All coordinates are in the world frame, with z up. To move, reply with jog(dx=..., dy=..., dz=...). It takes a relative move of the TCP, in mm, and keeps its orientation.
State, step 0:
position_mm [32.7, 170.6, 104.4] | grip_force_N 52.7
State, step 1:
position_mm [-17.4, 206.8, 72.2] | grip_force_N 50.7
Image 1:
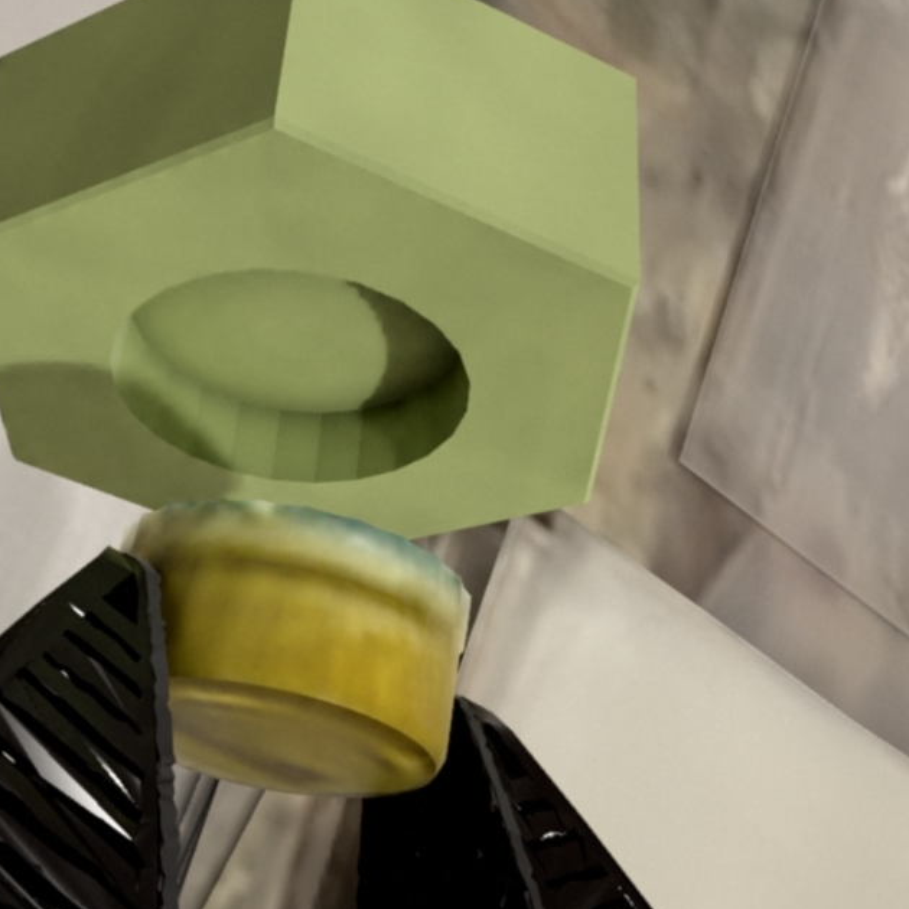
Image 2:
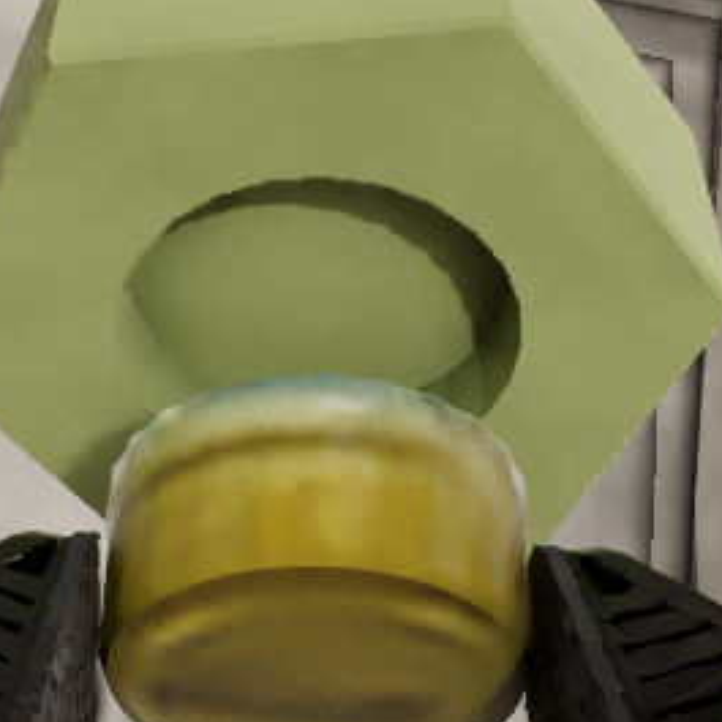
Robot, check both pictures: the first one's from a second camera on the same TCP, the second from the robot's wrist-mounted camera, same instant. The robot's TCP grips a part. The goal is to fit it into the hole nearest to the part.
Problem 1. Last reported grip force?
50.7 N

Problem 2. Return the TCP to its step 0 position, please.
jog(dx=50.1, dy=-36.2, dz=32.2)
